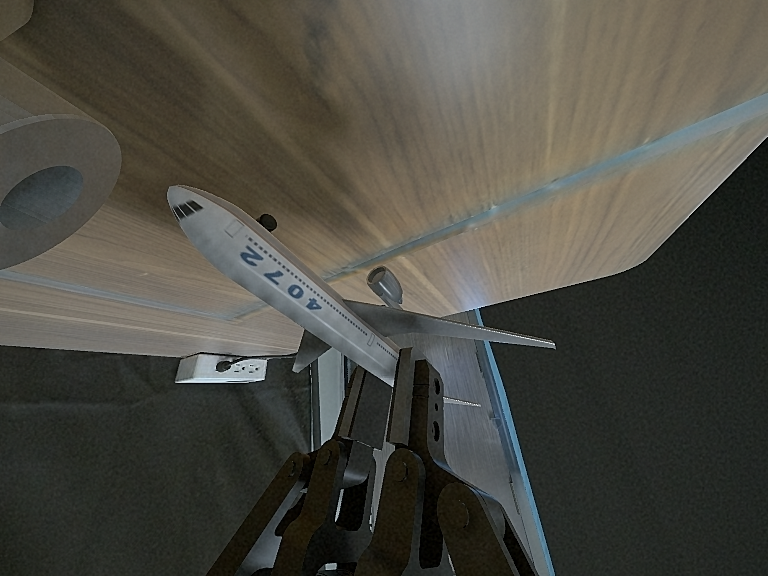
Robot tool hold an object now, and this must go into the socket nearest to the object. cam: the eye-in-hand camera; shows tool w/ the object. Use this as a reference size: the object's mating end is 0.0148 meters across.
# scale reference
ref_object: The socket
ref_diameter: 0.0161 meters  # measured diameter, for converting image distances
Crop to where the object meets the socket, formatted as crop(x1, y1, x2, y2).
crop(10, 0, 460, 450)
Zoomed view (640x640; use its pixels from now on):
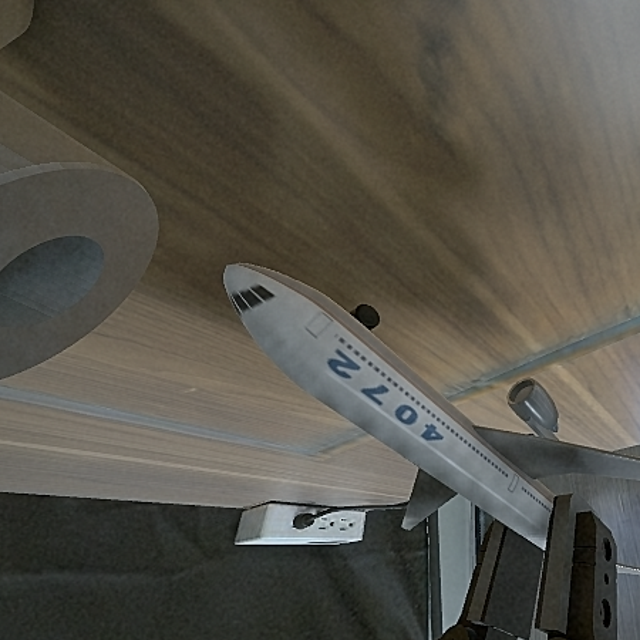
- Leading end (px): (226, 265)
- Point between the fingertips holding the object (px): (547, 529)
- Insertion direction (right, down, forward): [-0.70, -0.51, -0.50]
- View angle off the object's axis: 81°
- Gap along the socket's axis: 14 mm
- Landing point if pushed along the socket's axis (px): (109, 192)
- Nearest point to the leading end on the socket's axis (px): (174, 342)
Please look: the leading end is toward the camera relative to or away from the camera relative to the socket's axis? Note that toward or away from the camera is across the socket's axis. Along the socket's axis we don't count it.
Toward
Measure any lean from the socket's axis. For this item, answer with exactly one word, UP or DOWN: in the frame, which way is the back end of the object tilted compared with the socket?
DOWN
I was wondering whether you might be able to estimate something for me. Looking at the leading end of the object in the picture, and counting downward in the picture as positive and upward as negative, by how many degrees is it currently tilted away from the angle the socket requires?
-9°
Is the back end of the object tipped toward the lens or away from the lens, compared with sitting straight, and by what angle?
Away from the lens, 8°
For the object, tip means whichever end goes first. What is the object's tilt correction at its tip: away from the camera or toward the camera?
The tip needs 8° away from the camera.
